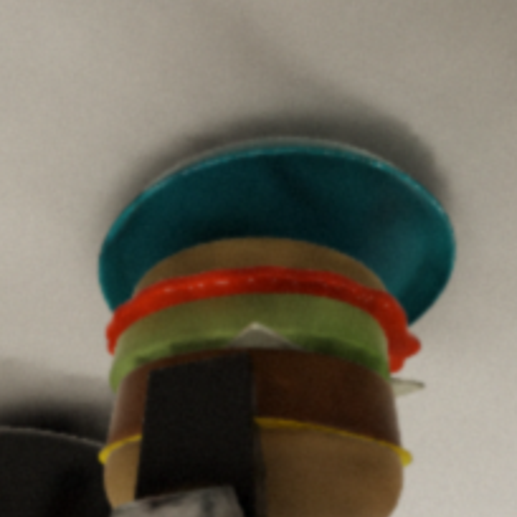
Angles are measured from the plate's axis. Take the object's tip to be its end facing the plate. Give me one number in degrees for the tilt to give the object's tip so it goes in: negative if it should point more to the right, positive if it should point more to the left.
+5°
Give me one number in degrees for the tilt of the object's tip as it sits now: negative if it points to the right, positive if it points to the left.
-5°
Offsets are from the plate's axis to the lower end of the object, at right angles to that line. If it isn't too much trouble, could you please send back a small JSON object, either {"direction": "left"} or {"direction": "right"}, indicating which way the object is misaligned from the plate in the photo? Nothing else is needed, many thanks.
{"direction": "left"}
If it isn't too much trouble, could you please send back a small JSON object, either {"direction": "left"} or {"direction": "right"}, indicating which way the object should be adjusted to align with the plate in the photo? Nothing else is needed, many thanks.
{"direction": "right"}
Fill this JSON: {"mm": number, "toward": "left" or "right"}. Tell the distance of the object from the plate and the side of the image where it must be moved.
{"mm": 4.6, "toward": "right"}
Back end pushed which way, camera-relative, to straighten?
Toward the camera.
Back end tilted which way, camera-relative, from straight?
Away from the camera.
